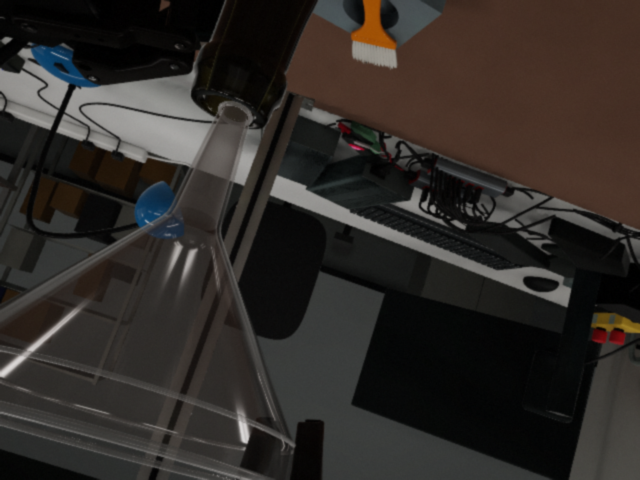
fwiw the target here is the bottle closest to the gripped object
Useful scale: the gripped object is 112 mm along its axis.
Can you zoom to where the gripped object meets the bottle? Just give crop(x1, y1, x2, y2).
crop(140, 60, 310, 230)
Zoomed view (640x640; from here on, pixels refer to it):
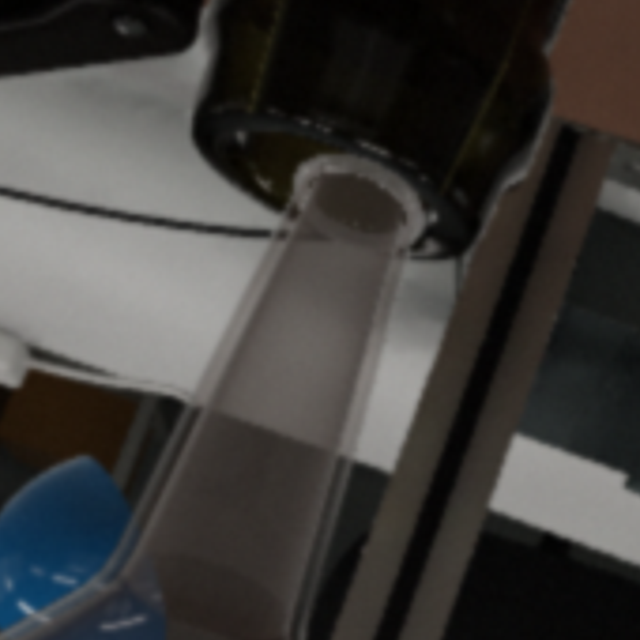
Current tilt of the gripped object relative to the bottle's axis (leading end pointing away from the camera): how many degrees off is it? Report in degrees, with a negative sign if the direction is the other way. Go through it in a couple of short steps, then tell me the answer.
If it were straight, the gripped object would be seen about 70° from end-on
It's seen about 54° from end-on
Its rear end leans 70 - 54 = 16° closer to the camera, so its leading end points farther from the camera
=> 16
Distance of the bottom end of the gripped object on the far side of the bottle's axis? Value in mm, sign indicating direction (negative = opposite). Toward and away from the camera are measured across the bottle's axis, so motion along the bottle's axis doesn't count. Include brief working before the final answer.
Leading end at [360, 197], bottle at [333, 188]
Gap along the axis ≈ 2.4 mm
Pushed straight in, it lands at [370, 173]
Its miss has a component of 28.8 px closer to the camera
Scale that way ≈ 3.76 px/mm
Offset = 28.8 / 3.76 = 7.7 mm
=> -7.7
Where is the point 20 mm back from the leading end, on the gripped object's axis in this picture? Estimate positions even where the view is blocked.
[292, 374]
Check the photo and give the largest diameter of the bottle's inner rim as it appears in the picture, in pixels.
220
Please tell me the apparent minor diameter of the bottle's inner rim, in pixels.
73
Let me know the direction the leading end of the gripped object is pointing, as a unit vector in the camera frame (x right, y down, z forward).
[0.23, -0.87, 0.44]
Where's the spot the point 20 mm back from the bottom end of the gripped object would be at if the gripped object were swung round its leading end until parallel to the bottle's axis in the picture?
[284, 397]
